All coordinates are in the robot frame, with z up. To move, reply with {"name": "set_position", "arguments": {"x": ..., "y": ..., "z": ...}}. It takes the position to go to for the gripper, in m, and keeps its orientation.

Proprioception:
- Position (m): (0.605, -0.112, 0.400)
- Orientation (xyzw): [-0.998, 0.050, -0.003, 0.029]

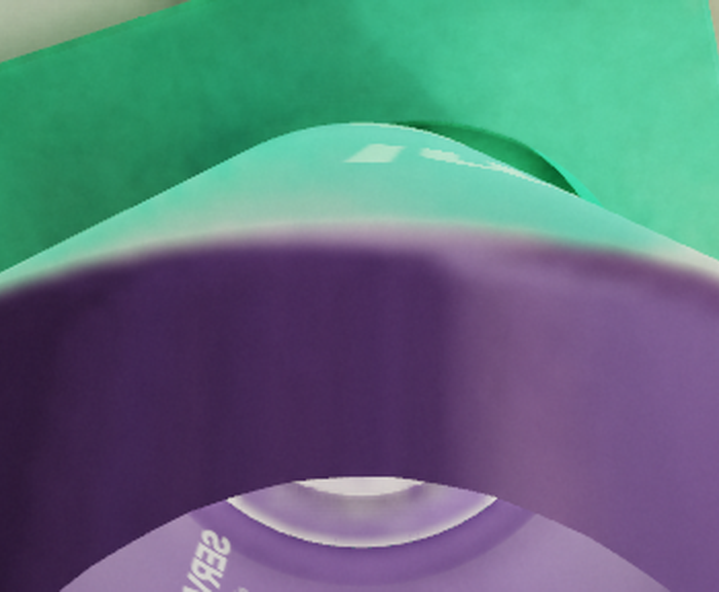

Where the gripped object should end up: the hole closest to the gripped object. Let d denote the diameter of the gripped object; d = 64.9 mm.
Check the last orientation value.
[-0.998, 0.050, -0.003, 0.029]
